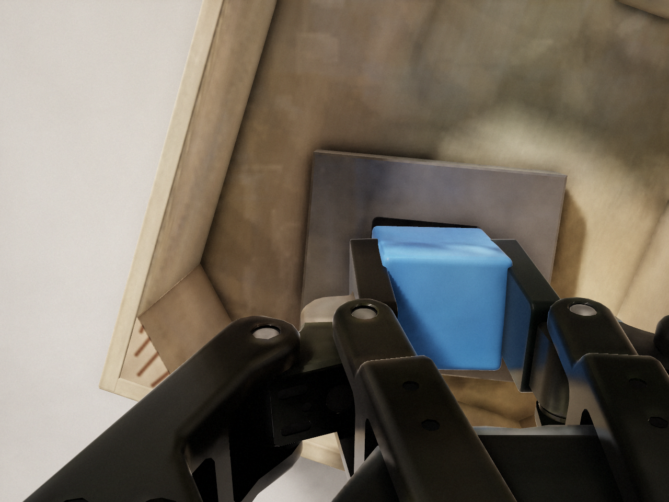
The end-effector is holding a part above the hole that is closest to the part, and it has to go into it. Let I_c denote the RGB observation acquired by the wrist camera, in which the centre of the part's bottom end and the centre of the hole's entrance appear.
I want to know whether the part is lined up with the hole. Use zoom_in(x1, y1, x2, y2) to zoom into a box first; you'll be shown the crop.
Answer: zoom_in(280, 150, 500, 370)
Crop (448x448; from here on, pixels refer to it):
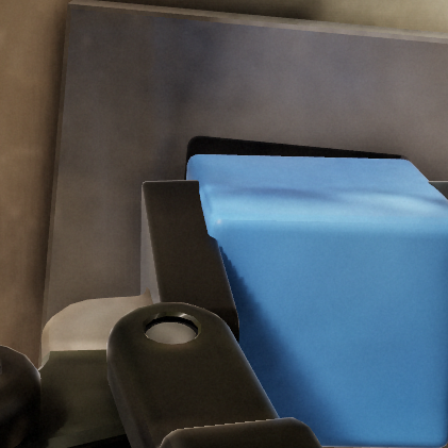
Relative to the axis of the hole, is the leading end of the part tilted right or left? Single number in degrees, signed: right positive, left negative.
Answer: -5
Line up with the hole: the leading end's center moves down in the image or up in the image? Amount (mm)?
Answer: down, 0.3 mm
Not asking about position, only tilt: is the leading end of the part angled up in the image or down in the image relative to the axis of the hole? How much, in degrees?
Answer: up, 5°
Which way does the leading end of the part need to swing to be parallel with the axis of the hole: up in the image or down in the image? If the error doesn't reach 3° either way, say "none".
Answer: down
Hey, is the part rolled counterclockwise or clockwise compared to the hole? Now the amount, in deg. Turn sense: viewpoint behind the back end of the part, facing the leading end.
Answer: counterclockwise, 3°
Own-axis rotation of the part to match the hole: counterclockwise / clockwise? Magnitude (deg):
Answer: clockwise, 3°
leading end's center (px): (292, 256)
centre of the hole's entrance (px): (288, 248)
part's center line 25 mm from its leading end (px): (327, 324)
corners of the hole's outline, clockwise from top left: (188, 134), (413, 156), (386, 359), (168, 337)
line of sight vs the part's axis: 21°
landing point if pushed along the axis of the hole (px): (289, 246)
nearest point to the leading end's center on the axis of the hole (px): (291, 258)
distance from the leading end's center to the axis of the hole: 0.3 mm
